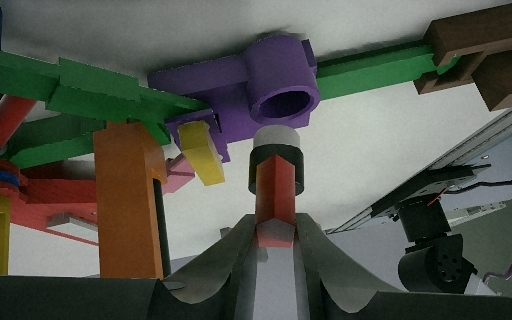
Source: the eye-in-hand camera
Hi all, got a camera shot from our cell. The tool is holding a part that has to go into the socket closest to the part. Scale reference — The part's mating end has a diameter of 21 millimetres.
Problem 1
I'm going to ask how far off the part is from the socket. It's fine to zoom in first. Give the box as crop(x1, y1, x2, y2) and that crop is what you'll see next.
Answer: crop(130, 0, 380, 250)
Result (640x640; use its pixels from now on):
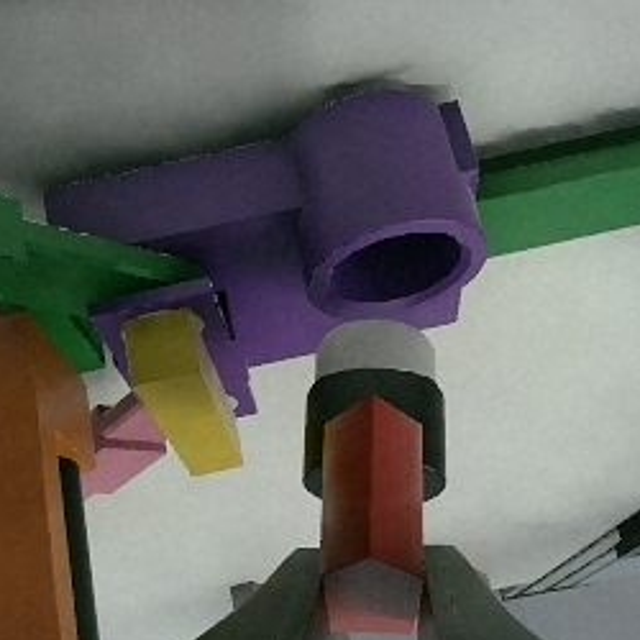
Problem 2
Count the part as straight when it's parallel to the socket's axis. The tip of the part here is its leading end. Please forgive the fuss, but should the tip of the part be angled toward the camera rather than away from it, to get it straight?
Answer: Yes
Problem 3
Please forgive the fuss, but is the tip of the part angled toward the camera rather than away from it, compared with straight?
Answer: No
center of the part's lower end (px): [375, 345]
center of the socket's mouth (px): [397, 275]
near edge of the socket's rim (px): [389, 238]
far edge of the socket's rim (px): [404, 307]
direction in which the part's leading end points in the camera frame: [0.04, -0.91, 0.42]
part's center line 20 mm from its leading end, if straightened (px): [402, 449]
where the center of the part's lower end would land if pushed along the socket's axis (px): [360, 283]
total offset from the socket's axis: 7 mm
